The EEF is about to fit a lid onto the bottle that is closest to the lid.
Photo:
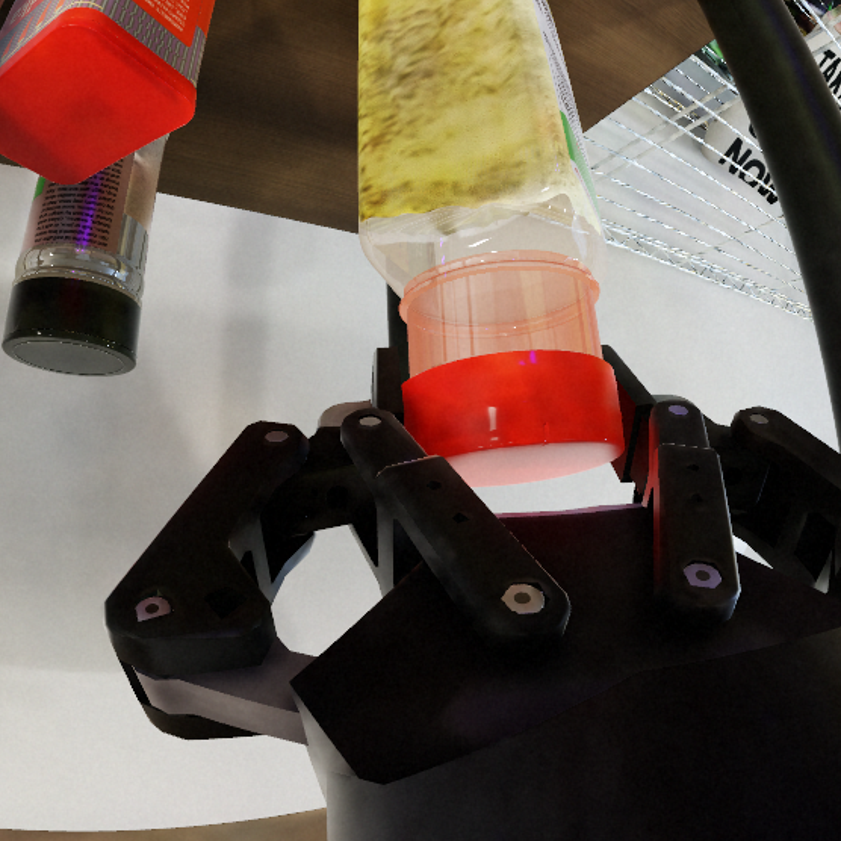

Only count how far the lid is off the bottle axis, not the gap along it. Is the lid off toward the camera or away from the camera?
away from the camera

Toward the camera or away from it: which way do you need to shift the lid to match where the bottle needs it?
Toward

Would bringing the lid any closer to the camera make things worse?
No

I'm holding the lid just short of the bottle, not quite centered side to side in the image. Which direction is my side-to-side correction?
Rightward.

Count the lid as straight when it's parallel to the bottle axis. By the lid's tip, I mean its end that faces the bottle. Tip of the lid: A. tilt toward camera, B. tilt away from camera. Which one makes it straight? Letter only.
A

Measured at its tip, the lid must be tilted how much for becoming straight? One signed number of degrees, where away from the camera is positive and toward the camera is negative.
-5°

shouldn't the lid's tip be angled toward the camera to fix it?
yes
